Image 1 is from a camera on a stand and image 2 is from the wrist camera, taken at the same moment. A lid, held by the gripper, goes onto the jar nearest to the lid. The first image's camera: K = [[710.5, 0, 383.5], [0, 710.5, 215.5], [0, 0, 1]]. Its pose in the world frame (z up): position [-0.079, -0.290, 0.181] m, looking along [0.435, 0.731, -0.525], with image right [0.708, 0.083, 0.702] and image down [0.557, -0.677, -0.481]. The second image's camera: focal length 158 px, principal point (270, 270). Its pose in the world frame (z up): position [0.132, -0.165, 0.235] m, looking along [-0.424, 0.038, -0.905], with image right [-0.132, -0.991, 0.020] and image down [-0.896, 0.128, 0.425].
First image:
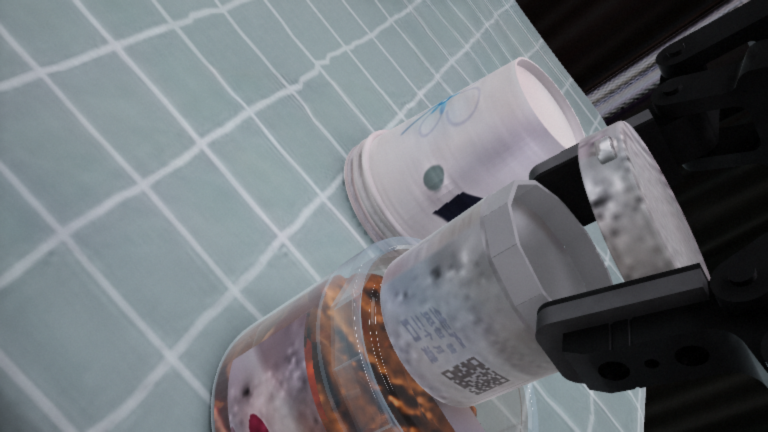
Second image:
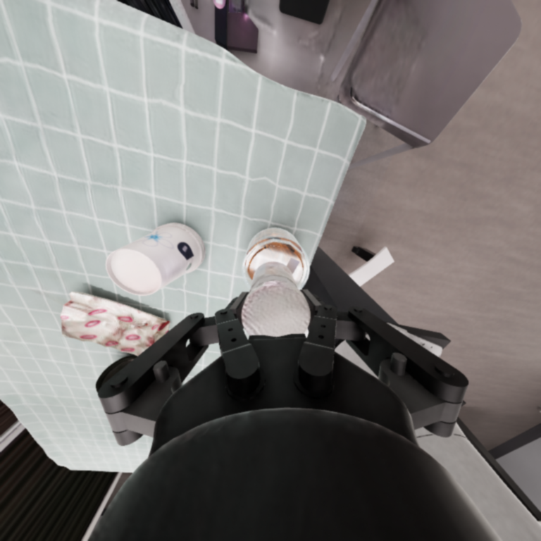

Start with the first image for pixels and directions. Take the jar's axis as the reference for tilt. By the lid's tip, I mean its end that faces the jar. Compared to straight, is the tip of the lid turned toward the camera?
Yes

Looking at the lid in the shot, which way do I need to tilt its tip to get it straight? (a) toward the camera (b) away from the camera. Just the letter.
b
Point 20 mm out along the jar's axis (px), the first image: (636, 222)
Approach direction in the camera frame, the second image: [-0.02, -0.42, 0.91]
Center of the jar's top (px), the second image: (274, 302)
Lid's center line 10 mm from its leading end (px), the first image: (668, 222)
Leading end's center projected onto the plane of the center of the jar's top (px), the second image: (274, 299)
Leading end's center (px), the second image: (275, 310)

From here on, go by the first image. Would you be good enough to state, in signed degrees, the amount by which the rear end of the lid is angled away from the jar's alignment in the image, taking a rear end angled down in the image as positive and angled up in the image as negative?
+6°
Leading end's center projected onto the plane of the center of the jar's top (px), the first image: (574, 266)
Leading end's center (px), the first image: (629, 238)
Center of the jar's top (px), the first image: (567, 259)
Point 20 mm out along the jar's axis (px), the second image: (275, 316)
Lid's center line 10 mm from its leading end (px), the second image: (275, 317)

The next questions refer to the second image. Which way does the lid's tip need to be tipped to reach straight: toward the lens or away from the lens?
Toward the lens, by 8°.

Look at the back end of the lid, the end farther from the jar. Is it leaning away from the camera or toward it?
Toward it
